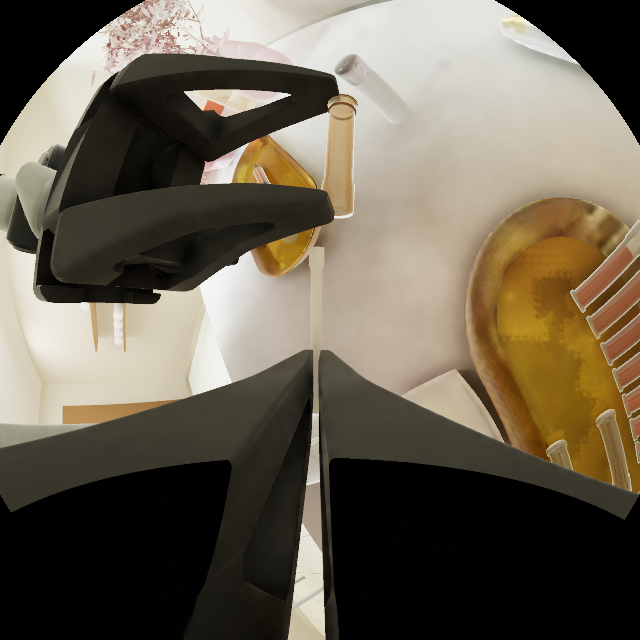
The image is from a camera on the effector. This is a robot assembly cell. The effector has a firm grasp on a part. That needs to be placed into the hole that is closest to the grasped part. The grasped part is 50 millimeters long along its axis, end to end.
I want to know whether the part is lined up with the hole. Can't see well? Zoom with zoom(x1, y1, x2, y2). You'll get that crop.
zoom(220, 150, 430, 360)
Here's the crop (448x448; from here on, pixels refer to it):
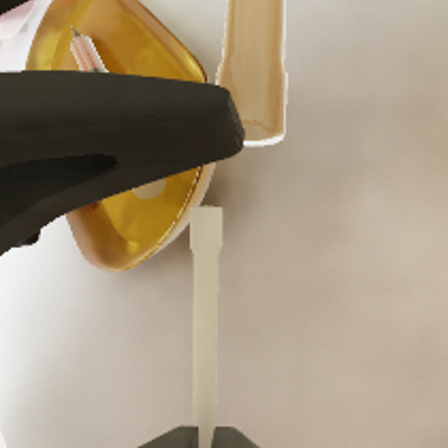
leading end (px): (206, 206)
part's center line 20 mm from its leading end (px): (205, 362)
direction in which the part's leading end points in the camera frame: [0.01, -0.97, -0.25]
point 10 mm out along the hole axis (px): (247, 207)
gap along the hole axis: 10 mm
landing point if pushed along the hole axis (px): (208, 131)
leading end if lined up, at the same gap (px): (247, 206)
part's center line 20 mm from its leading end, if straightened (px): (202, 367)
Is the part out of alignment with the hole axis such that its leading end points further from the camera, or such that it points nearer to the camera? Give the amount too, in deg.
nearer, 10°
